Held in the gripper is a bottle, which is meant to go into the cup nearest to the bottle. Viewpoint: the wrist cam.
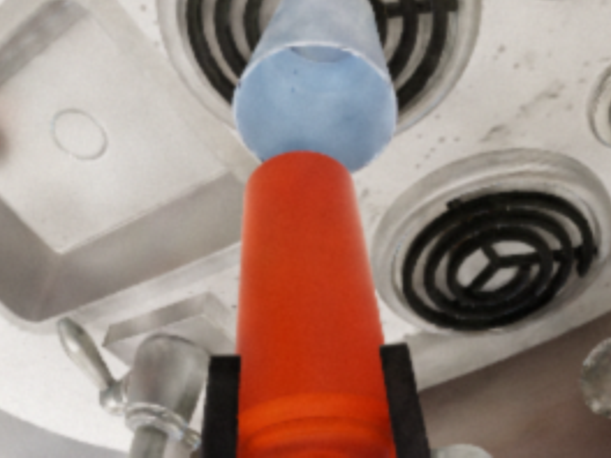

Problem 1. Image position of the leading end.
[299, 192]
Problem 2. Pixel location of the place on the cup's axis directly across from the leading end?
[313, 130]
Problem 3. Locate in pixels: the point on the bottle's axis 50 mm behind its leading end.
[308, 322]
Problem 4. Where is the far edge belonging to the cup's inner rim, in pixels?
[307, 177]
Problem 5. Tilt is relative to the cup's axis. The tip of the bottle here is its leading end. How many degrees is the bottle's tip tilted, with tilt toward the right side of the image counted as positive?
-7°
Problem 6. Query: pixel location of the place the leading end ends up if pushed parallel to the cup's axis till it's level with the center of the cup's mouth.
[301, 177]
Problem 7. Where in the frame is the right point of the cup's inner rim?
[393, 123]
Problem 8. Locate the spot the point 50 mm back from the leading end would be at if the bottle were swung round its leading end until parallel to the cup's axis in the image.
[282, 324]
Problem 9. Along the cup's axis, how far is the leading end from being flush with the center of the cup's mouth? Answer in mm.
7.7 mm
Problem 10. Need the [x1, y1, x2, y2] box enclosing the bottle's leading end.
[244, 148, 354, 232]
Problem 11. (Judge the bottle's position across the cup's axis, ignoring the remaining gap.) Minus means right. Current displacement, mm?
1.7 mm
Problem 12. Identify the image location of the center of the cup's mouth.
[314, 115]
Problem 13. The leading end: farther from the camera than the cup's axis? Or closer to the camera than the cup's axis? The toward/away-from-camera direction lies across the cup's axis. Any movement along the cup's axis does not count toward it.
Farther
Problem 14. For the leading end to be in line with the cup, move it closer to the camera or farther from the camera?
Closer
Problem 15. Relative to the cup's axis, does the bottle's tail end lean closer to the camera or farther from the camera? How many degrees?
Closer, 1°
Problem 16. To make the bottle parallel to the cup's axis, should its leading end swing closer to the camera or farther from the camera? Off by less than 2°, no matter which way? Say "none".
none
